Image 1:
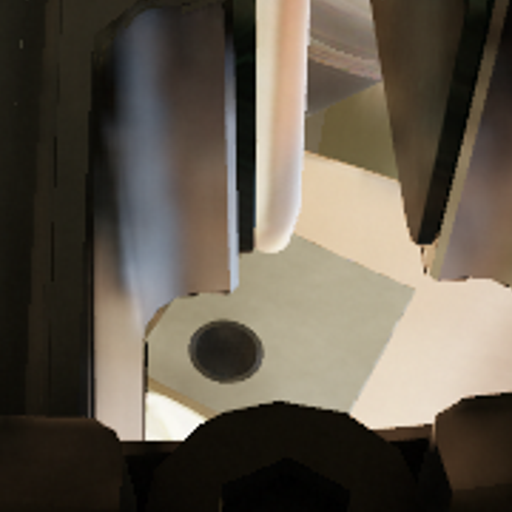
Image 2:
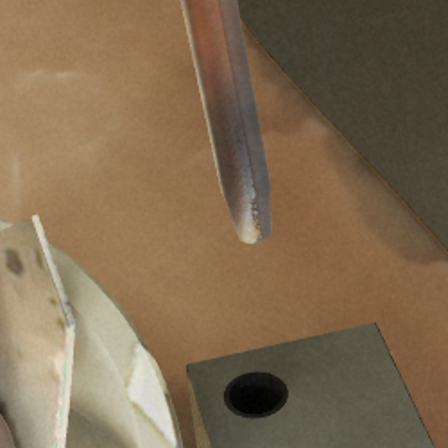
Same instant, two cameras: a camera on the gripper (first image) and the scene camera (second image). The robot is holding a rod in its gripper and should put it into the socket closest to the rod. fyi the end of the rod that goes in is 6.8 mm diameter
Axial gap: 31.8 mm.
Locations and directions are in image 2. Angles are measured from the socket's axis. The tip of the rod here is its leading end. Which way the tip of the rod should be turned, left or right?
It should be turned to the left.
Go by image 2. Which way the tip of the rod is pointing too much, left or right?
It points too much to the right.
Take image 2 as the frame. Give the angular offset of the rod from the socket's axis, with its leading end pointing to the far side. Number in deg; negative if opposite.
-7
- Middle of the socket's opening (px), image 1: [226, 351]
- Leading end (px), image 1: [269, 236]
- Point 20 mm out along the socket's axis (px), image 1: [249, 291]
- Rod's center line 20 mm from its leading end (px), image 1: [271, 151]
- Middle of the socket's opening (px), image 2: [255, 394]
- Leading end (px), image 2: [255, 233]
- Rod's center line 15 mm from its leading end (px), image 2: [236, 139]
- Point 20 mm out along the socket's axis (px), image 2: [247, 301]
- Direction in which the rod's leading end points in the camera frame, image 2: [0.21, 0.75, 0.63]
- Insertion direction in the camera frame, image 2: [0.11, 0.67, 0.73]
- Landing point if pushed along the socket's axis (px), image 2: [267, 389]
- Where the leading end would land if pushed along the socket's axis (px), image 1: [229, 338]
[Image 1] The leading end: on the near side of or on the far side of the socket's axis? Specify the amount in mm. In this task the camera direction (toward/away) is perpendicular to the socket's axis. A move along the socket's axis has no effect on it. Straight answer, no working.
2 mm to the far side
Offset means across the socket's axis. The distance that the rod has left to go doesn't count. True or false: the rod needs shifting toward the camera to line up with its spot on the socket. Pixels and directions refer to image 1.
True
